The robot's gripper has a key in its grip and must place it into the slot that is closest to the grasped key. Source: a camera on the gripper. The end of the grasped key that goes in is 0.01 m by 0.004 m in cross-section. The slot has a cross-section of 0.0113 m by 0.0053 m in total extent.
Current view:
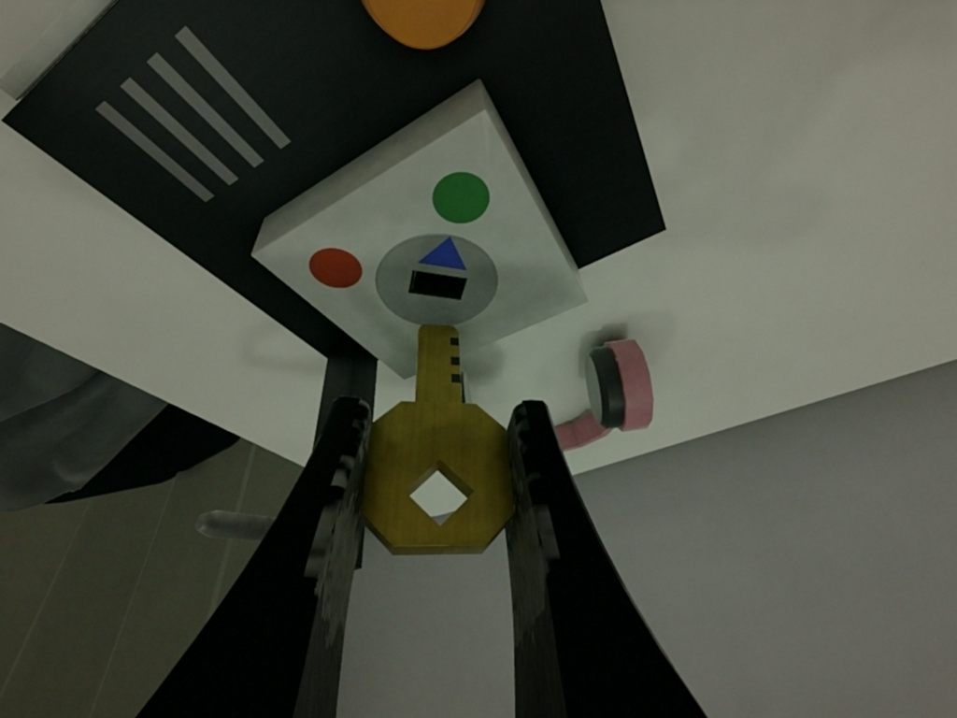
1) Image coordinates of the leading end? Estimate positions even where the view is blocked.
(437, 327)
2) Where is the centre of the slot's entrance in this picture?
(437, 285)
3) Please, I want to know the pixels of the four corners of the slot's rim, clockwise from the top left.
(414, 272), (464, 279), (458, 297), (411, 291)
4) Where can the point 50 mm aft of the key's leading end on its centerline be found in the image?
(438, 528)
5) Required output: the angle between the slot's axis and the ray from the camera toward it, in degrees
41.7°
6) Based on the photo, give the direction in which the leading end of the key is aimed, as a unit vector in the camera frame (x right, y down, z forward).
[-0.06, -0.77, 0.63]
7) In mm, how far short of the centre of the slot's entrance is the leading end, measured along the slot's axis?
6.5 mm
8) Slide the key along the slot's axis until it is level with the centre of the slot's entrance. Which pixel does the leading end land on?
(437, 308)
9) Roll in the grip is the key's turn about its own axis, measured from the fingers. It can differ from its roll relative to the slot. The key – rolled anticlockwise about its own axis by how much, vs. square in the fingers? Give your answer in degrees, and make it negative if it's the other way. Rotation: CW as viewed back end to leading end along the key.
-2.6
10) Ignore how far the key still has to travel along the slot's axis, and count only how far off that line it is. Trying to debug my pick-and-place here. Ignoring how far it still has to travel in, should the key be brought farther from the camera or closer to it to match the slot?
Closer
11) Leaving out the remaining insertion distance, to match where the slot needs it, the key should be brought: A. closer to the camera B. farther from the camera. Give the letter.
A
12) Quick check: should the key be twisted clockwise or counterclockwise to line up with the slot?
clockwise
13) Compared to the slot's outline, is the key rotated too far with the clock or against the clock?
against
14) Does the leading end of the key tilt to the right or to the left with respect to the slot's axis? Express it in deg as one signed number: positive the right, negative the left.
+0.9
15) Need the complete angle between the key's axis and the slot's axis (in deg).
0.9°
